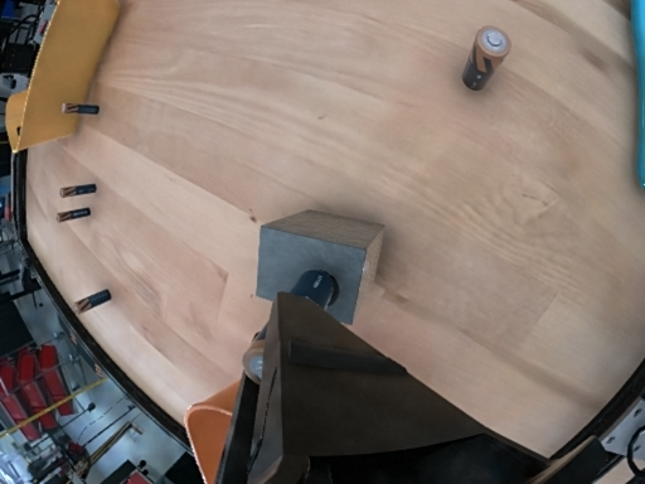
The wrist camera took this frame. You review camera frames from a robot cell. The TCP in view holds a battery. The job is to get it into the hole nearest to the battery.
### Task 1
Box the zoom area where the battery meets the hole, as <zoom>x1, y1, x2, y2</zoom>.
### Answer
<zoom>260, 200, 390, 330</zoom>
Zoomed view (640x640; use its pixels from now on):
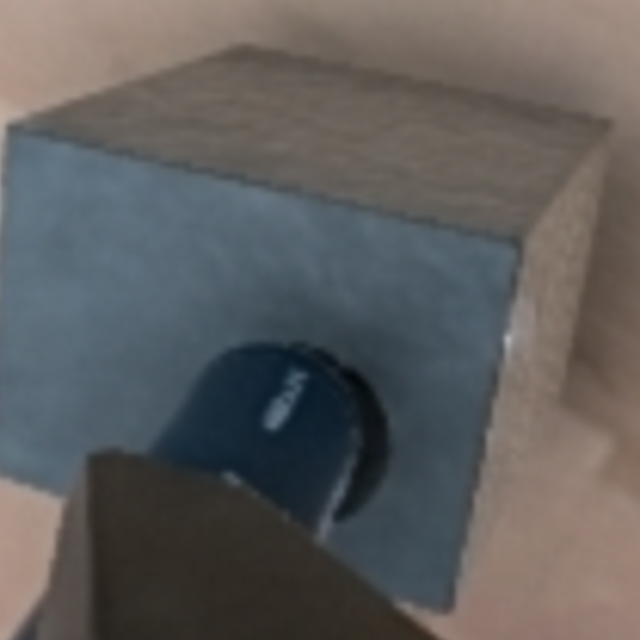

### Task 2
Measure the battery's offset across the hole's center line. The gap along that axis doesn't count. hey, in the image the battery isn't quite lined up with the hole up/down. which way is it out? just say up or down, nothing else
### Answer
up

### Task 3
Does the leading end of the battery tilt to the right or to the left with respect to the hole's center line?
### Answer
left

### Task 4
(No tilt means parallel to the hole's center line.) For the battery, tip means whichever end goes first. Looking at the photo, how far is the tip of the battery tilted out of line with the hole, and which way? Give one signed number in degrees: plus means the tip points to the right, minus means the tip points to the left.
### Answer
-6°

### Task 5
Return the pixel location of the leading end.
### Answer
(275, 421)

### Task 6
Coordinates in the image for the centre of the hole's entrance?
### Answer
(296, 436)

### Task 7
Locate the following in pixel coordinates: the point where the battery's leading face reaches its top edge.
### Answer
(272, 338)

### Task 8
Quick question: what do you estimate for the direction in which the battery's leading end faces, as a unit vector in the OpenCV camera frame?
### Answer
[0.23, -0.30, 0.93]

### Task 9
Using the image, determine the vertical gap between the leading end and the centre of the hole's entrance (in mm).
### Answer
4

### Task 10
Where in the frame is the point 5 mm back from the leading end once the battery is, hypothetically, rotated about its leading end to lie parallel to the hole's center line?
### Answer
(252, 445)

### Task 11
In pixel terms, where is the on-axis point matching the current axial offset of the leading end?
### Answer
(281, 453)

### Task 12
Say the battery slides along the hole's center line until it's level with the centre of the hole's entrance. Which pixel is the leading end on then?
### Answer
(290, 405)
